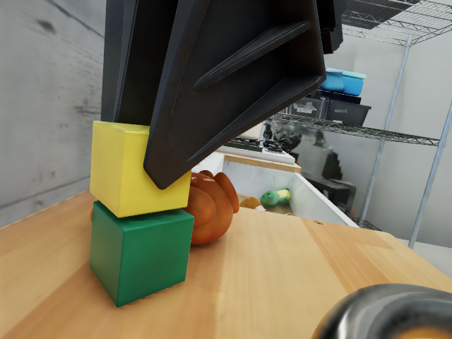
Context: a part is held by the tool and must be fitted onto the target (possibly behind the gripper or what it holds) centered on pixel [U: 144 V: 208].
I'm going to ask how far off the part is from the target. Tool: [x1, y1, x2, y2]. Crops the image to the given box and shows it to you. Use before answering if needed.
[10, 70, 240, 300]
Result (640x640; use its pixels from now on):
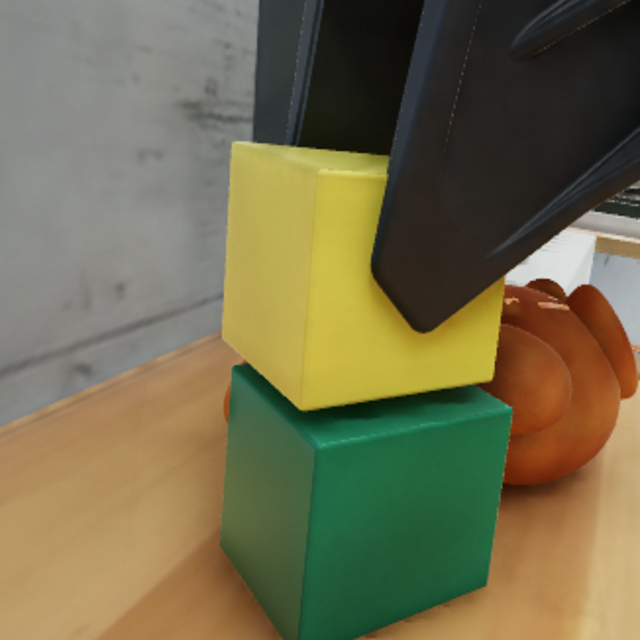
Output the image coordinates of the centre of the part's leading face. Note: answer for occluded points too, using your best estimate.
(357, 360)
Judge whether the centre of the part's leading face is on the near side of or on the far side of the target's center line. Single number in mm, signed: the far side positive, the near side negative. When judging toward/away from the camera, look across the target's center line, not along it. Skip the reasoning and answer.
2.9
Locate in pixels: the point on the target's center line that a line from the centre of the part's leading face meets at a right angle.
(375, 369)
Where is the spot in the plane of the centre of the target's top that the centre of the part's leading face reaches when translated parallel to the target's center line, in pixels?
(355, 377)
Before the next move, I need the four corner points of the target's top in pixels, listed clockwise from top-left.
(229, 363), (411, 345), (517, 407), (317, 446)
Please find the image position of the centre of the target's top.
(374, 385)
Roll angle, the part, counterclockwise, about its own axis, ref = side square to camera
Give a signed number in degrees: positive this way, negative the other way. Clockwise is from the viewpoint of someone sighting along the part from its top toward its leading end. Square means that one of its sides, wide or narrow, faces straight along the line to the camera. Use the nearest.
27
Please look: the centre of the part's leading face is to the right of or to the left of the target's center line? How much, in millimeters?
2.7 mm left
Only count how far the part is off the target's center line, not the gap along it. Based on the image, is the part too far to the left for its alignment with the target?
Yes
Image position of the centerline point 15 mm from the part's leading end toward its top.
(366, 261)
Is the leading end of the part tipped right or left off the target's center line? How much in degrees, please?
1 degree right
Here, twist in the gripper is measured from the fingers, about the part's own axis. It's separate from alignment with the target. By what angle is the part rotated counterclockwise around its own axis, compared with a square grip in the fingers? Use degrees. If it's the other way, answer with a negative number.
1
